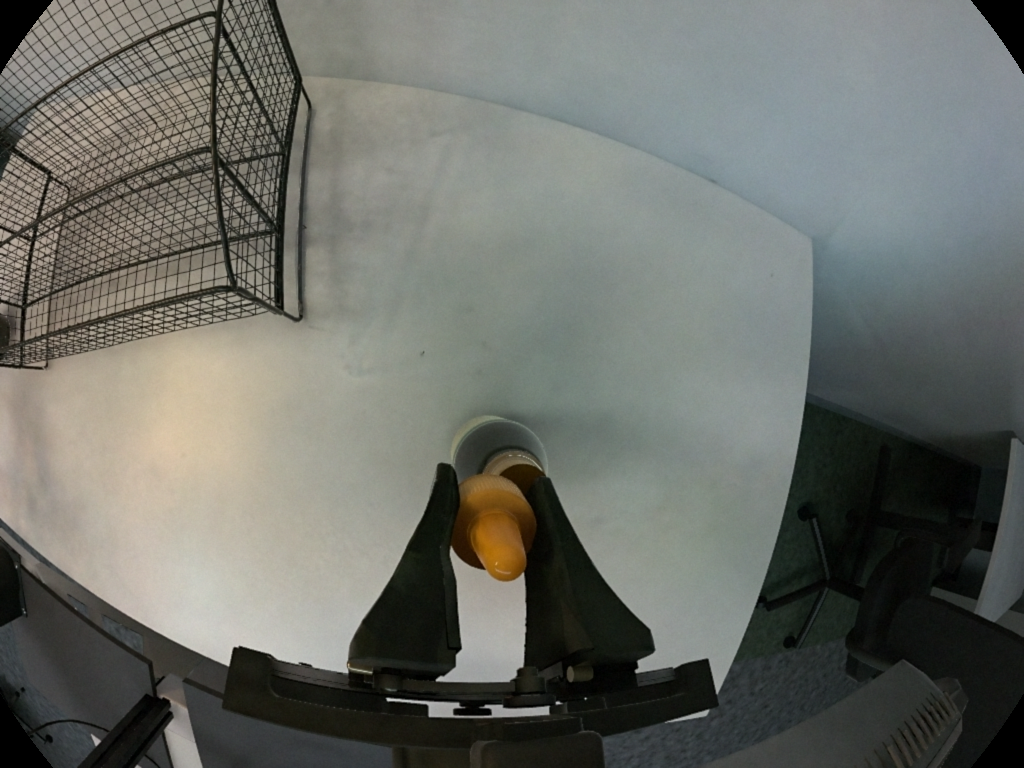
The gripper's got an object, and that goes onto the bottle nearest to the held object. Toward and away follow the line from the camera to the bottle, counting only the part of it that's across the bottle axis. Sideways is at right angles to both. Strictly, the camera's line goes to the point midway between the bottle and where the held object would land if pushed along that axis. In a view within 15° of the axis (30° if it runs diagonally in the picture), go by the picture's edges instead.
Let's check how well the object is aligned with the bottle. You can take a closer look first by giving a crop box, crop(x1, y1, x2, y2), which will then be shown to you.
crop(370, 360, 640, 630)
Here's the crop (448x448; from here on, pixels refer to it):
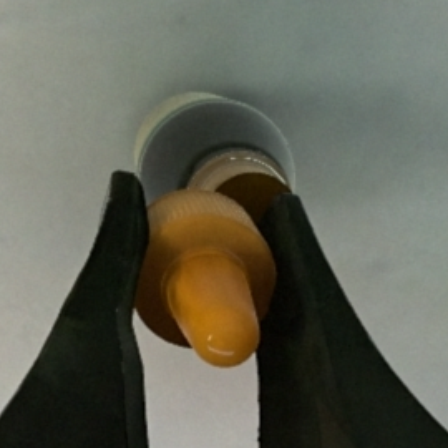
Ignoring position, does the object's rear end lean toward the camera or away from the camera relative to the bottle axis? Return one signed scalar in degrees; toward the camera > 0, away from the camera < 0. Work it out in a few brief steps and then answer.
If it were straight, the object would be seen about 16° from end-on
It's seen about 22° from end-on
Its rear end leans 22 - 16 = 6° away from the camera, so its leading end points toward the camera
Answer: -6
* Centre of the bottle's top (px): [252, 220]
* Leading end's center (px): [191, 253]
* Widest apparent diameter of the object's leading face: 136 px
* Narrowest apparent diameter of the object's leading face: 125 px
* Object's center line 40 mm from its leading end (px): [223, 332]
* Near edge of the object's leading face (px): [157, 197]
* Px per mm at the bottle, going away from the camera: 3.7
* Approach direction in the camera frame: [-0.16, 0.04, 0.99]
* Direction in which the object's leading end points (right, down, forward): [-0.20, -0.04, 0.98]
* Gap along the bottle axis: 19.4 mm
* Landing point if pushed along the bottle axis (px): [184, 233]
